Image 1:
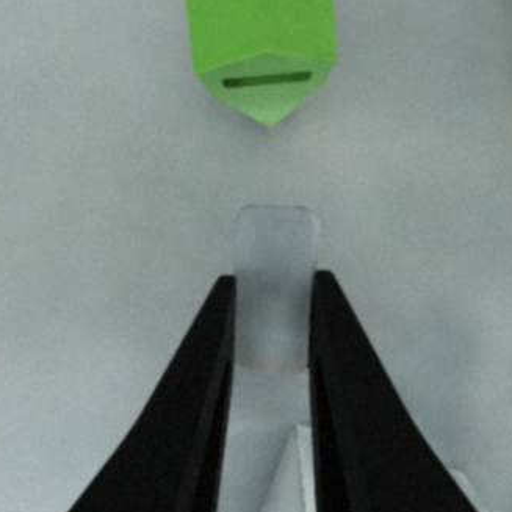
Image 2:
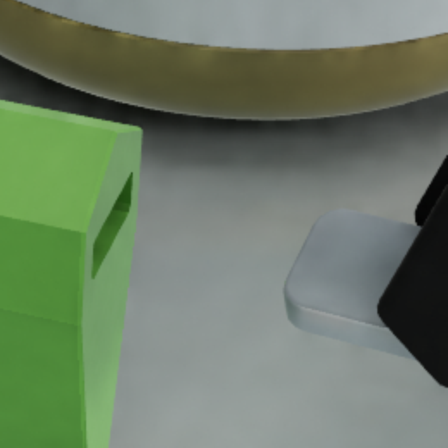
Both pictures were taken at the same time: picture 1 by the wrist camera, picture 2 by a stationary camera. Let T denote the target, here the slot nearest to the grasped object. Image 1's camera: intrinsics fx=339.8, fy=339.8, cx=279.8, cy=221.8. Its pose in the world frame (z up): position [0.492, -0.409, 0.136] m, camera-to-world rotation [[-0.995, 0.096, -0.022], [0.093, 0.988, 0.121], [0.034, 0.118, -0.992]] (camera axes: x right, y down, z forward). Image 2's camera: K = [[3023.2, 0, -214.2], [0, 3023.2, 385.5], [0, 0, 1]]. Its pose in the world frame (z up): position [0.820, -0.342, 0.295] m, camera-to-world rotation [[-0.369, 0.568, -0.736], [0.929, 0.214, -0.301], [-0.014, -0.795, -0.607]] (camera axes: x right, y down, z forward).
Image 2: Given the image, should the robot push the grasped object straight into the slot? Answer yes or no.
No. Swing the grasped object's tail end 2 degrees toward the top of the picture and 8 degrees to the far side, pivoting on its leading end. Roll it 17 degrees clockwise, as seen from its tail end. Then slide it straight in.

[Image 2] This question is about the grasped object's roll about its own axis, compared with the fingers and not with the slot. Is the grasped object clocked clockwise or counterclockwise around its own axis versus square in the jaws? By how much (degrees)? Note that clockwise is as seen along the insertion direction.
Counterclockwise, 18 degrees
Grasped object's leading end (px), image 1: [278, 205]
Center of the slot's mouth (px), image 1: [266, 80]
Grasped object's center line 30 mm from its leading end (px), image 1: [272, 341]
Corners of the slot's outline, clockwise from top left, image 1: [220, 79], [312, 70], [309, 80], [225, 88]
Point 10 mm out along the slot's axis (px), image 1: [271, 129]
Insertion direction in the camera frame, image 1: [-0.09, -0.99, -0.12]
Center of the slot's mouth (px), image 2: [112, 225]
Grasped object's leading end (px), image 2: [300, 263]
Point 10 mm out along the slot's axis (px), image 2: [183, 240]
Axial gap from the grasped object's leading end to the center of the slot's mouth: 25.9 mm
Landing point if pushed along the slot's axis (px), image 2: [112, 225]
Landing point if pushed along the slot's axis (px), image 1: [266, 79]
